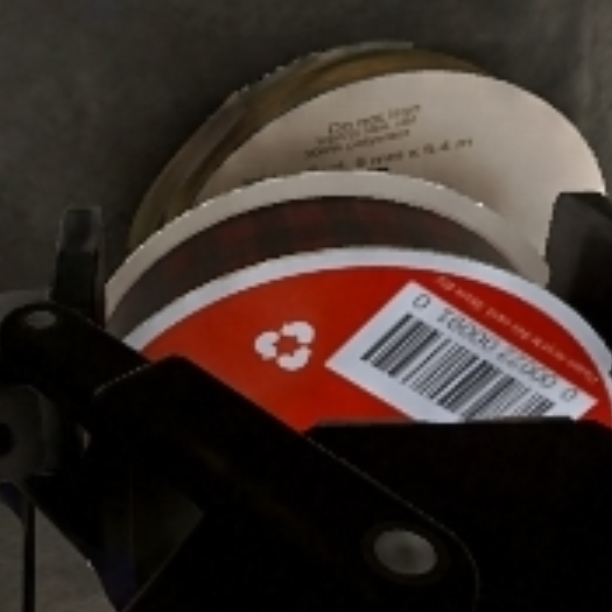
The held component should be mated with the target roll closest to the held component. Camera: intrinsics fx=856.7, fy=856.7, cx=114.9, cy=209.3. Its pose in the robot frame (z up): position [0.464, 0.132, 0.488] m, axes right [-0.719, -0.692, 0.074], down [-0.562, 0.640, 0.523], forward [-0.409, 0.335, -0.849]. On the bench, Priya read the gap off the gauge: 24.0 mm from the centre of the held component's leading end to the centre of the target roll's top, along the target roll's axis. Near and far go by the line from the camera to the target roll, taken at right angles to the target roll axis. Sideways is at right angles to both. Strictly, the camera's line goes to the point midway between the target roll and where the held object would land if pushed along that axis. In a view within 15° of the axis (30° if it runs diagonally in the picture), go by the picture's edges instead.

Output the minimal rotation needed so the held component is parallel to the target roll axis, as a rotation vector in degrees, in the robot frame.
[1, -6, 0]
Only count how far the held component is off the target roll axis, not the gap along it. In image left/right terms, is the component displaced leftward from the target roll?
Yes
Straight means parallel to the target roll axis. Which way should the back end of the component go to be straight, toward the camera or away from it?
Away from the camera, by 5°.
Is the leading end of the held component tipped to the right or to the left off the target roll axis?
right
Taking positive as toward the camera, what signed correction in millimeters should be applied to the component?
+2.5 mm
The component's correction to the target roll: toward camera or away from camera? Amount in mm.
Toward camera, 2.5 mm.
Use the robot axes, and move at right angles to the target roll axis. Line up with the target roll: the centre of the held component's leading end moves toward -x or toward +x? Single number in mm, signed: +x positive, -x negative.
-1.0
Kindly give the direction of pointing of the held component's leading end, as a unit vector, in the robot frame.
[-0.11, -0.02, -0.99]
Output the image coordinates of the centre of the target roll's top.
(320,294)
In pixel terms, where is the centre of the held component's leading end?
(315,391)
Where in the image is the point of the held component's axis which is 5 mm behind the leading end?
(320,407)
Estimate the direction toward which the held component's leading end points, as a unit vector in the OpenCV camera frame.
[0.02, -0.47, 0.88]
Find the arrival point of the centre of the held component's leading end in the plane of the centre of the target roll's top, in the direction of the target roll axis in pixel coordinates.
(286,316)
